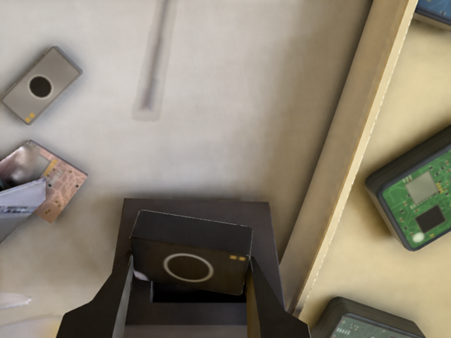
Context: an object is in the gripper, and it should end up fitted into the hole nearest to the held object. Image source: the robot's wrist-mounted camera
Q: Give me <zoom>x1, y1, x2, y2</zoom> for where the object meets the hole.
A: <zoom>40, 68, 310, 338</zoom>
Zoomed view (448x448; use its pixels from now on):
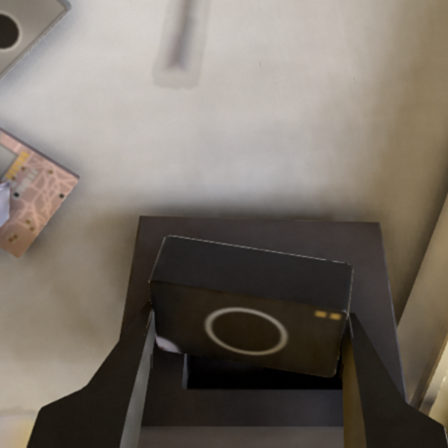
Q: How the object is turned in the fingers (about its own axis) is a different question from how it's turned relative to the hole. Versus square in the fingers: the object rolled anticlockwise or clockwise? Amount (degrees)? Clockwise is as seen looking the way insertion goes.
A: Clockwise, 8°
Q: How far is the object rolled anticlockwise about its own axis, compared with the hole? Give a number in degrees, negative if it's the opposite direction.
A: -10
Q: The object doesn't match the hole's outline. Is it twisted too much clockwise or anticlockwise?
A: clockwise
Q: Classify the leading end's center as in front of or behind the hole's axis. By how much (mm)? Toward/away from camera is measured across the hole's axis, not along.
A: Behind, 0.3 mm
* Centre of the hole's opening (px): [271, 364]
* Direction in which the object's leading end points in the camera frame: [-0.08, 0.70, 0.71]
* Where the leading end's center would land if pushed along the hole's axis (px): [248, 361]
